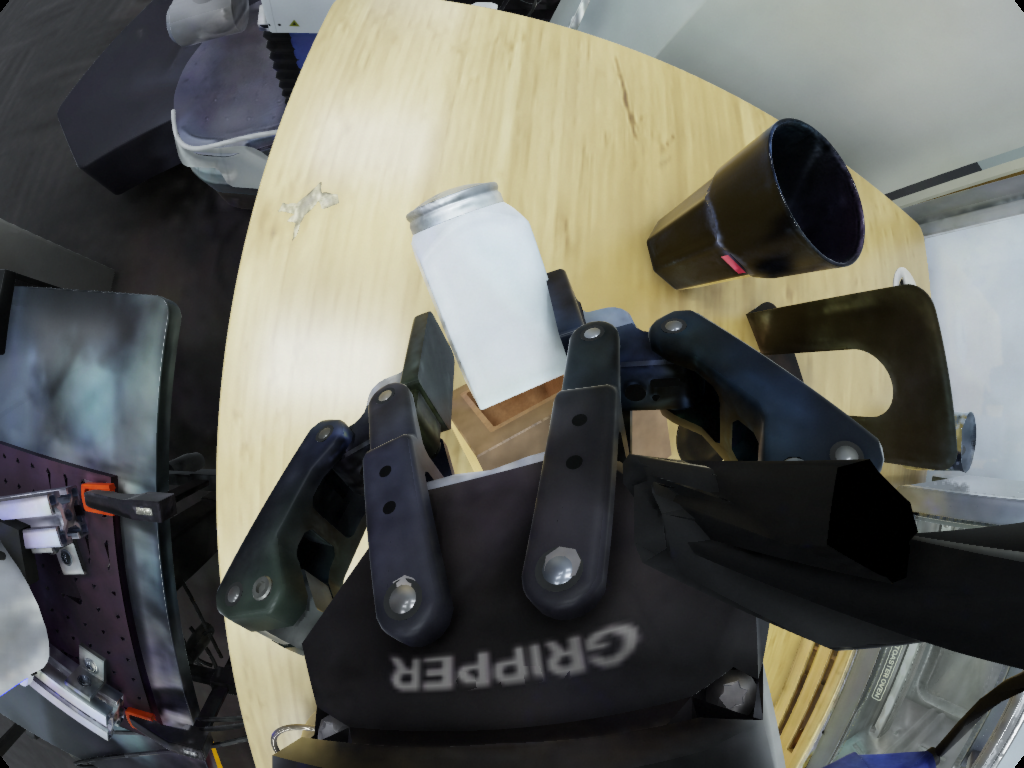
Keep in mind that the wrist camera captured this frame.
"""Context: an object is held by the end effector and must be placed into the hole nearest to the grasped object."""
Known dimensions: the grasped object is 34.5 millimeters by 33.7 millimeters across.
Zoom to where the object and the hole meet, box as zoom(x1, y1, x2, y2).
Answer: zoom(260, 150, 810, 700)
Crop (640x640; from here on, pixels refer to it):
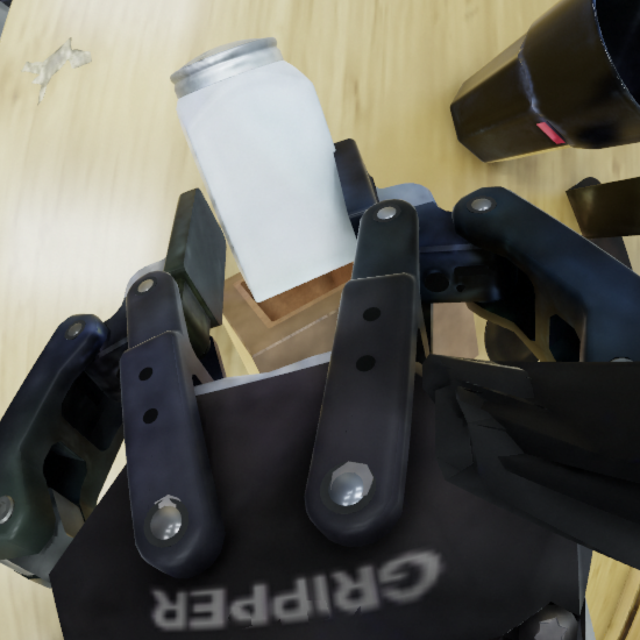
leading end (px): x=299, y=262
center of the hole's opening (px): x=298, y=277
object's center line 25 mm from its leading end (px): x=270, y=186
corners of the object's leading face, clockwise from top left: x=238, y=269, x=332, y=229, x=370, y=255, x=257, y=304
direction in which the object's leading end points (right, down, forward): [0.33, 0.87, 0.36]
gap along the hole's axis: 18 mm
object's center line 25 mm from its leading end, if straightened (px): x=271, y=189
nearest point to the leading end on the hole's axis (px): x=282, y=235
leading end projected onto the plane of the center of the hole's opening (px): x=316, y=309
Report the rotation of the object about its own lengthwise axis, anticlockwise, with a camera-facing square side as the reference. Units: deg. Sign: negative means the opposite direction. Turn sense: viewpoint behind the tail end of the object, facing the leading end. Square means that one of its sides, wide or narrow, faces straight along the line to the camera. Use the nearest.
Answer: 9
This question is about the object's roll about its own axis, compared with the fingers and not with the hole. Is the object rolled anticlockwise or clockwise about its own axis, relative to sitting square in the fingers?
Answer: anticlockwise
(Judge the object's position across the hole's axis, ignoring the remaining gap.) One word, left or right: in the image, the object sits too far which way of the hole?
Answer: right
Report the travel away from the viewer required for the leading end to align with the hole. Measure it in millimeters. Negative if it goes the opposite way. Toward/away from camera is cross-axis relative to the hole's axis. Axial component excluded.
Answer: 24
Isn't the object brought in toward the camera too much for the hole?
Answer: Yes
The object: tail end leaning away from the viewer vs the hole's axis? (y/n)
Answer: yes
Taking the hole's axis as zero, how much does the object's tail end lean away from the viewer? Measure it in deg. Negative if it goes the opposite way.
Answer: 7
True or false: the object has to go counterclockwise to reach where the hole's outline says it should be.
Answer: True.
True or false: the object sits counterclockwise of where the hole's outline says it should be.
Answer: False.
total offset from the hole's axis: 24 mm
